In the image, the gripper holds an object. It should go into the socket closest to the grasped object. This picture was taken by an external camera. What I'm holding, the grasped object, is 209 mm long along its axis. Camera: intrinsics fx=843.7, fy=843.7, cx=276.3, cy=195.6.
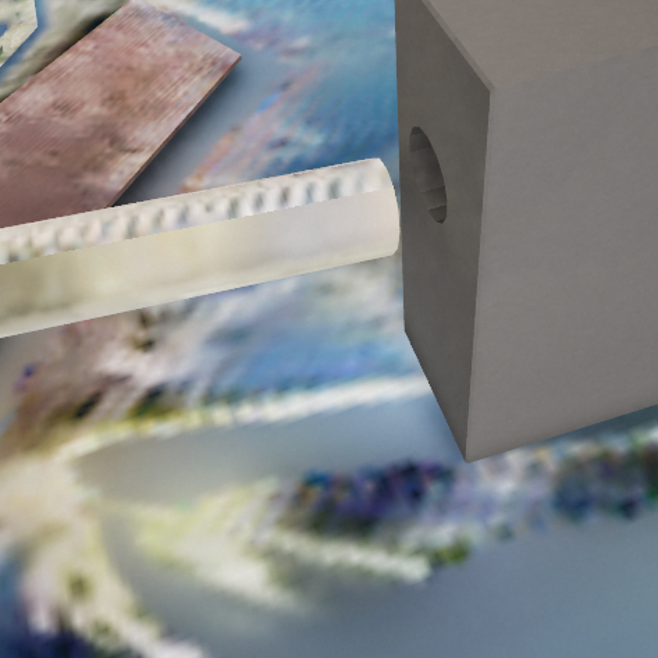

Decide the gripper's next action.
Swing the object's tail end 4° down in the image and 5° away from the camera, pivoting on its leading end. Shift the object 3 mm up in the image and 5 mm away from the camera. Then push it straight in.
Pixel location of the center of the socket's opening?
(427, 175)
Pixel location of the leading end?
(384, 205)
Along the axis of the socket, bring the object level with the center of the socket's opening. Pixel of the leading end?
(439, 190)
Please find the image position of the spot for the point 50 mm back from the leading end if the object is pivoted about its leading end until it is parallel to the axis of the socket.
(118, 280)
